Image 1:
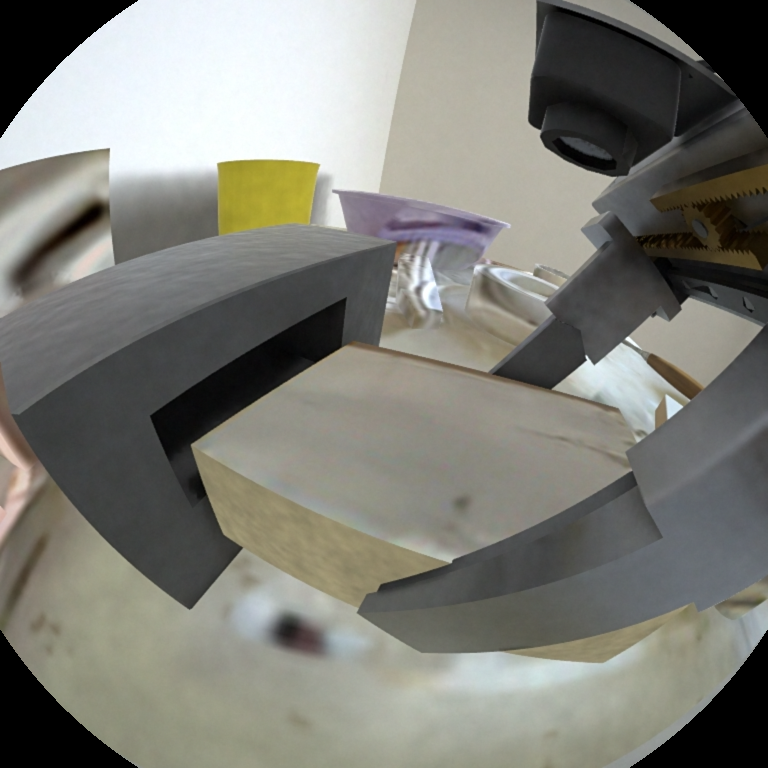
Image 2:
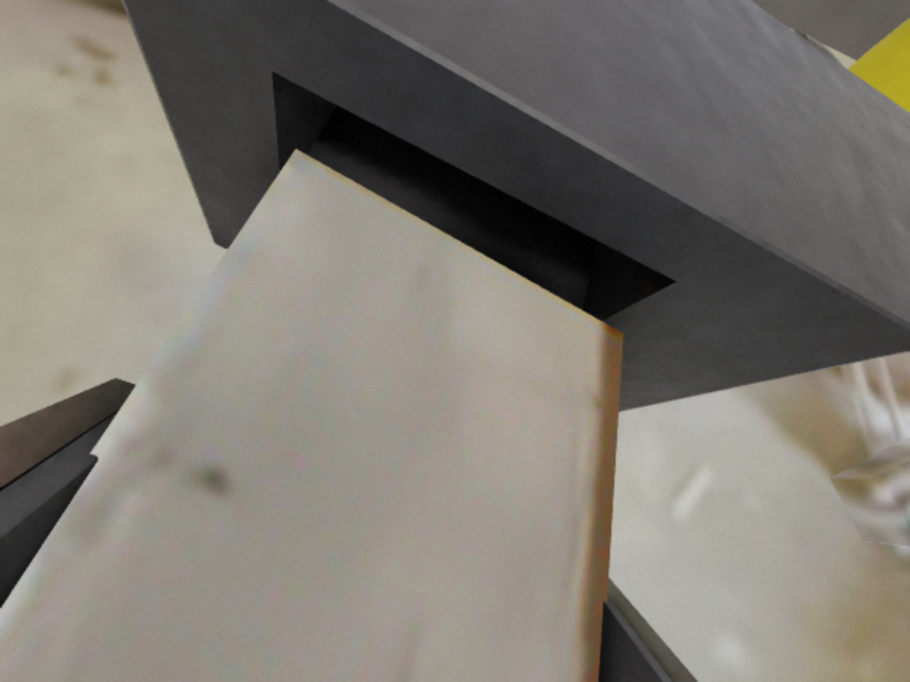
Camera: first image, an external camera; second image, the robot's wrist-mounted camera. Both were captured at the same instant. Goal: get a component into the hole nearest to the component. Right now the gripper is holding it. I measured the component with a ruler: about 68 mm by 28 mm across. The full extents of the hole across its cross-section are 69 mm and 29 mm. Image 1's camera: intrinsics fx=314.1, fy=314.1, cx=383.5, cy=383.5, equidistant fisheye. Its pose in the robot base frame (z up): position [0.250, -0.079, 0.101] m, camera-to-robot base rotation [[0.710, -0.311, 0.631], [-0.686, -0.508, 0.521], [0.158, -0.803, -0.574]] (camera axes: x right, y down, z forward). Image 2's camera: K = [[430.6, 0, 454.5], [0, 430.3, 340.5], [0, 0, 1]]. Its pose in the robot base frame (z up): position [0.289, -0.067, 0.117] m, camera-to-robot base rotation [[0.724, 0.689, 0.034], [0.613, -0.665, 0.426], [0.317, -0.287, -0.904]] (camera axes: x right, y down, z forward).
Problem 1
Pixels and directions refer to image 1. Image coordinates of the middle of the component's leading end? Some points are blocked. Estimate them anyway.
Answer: (296, 422)
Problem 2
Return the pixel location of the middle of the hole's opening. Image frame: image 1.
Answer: (275, 385)
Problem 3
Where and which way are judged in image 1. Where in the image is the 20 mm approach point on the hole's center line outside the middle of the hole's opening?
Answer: (341, 416)
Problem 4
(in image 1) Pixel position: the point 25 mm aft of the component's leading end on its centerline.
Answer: (377, 450)
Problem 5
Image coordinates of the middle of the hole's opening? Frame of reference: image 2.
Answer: (462, 235)
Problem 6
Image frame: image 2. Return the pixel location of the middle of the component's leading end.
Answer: (446, 288)
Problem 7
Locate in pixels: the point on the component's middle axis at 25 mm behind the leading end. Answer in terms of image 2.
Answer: (411, 399)
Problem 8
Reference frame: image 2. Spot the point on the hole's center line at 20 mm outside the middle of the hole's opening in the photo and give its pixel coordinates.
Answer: (427, 330)
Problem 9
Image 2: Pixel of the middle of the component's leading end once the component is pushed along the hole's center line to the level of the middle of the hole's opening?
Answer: (453, 269)
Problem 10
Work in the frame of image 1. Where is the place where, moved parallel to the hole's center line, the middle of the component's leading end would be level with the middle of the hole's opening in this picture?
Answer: (283, 415)
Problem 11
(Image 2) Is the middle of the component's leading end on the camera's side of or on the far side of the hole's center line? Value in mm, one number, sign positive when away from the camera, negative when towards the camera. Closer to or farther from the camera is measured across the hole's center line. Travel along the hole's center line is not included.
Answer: +12.2
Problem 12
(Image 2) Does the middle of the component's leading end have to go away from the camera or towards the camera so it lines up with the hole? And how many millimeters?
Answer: 12.2 mm towards
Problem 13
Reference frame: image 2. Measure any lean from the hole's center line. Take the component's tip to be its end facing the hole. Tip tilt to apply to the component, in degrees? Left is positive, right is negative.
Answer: -2°
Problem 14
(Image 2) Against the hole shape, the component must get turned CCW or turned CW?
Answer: CCW
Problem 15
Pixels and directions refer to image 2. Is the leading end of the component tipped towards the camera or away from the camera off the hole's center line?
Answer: away
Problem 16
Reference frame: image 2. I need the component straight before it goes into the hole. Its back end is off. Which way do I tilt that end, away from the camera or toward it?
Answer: Away from the camera.
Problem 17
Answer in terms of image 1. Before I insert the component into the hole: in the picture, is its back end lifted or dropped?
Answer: Lifted
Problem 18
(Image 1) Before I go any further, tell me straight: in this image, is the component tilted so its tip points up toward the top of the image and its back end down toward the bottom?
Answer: No
